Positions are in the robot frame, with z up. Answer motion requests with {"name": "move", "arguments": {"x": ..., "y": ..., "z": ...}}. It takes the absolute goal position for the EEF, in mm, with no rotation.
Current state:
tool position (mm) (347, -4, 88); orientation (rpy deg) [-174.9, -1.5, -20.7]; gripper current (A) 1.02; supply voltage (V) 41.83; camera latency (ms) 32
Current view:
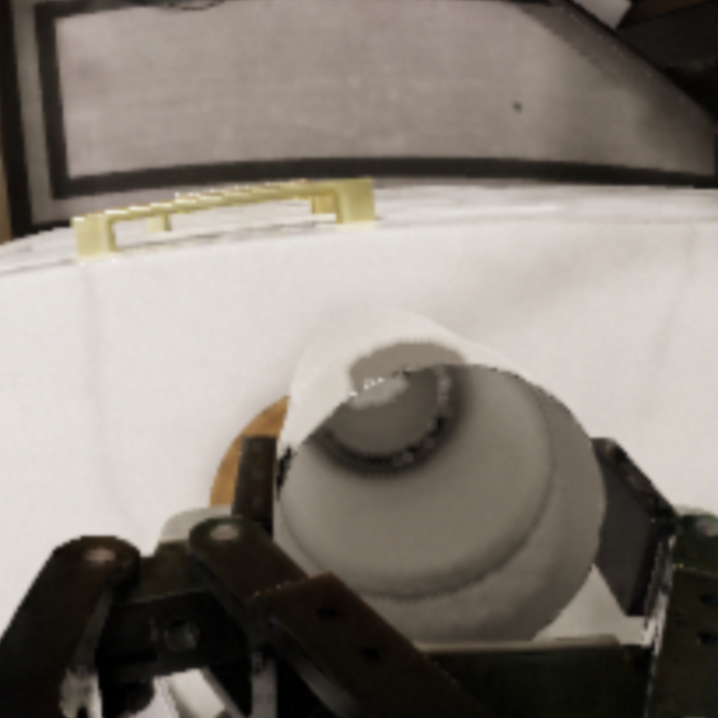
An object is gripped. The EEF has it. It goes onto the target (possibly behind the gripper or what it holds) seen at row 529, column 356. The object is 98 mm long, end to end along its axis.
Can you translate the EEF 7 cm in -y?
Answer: {"name": "move", "arguments": {"x": 347, "y": -74, "z": 88}}
